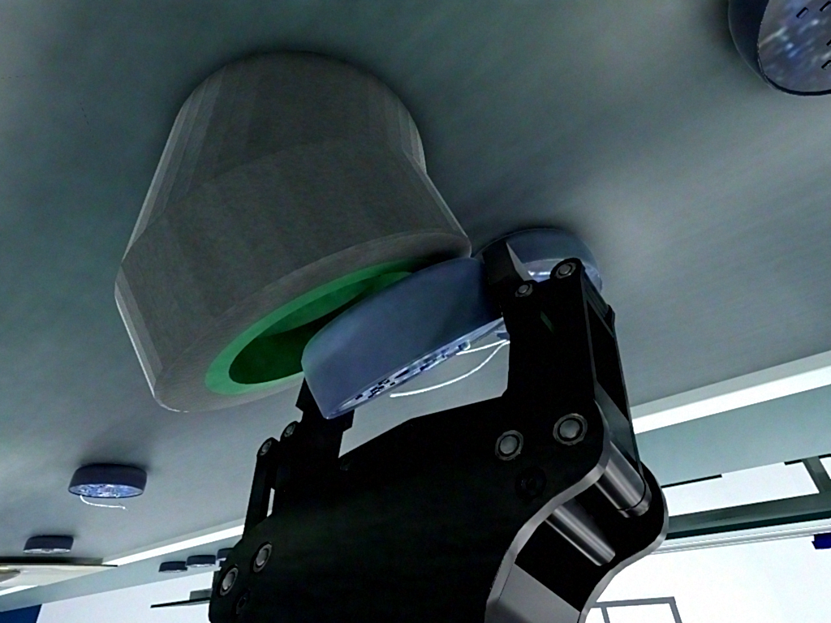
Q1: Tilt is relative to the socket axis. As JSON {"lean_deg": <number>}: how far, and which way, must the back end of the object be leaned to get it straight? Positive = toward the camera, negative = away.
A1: {"lean_deg": 3.0}

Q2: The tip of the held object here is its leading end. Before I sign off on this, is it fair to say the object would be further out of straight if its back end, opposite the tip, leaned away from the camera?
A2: Yes

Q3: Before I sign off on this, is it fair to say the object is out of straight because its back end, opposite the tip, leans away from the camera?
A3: Yes

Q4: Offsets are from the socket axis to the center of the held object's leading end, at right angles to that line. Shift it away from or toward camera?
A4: Away

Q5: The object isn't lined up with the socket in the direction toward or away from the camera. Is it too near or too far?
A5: Too near

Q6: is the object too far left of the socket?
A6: no

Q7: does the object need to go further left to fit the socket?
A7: yes
